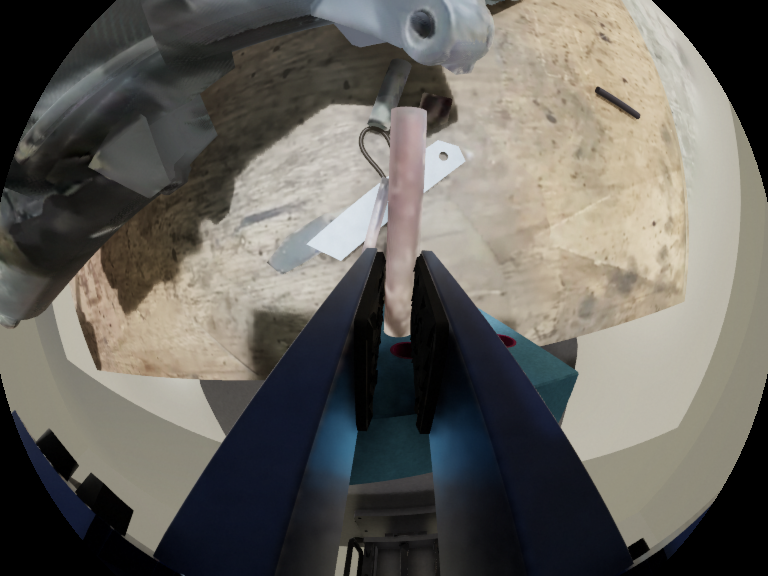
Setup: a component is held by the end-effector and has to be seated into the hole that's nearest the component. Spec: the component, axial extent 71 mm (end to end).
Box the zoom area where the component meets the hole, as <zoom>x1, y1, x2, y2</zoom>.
<zoom>300, 240, 500, 440</zoom>
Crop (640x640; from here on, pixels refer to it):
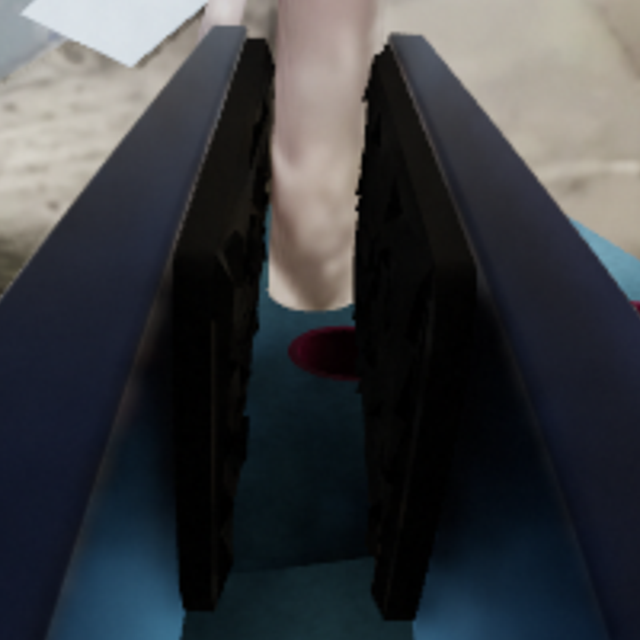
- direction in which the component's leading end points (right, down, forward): [-0.03, 0.92, 0.39]
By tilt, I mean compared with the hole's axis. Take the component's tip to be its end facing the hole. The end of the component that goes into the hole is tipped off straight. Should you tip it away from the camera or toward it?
toward
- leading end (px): [315, 288]
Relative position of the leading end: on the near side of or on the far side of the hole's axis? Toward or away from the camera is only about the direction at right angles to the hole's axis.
far side
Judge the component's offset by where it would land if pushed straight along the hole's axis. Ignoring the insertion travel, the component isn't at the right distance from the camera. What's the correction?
Bring it closer to the camera.
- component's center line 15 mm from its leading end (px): [323, 162]
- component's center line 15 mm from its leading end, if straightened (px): [324, 155]
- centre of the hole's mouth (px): [351, 352]
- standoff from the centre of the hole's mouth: 5.8 mm
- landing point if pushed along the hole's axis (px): [312, 336]
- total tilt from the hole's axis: 8 degrees
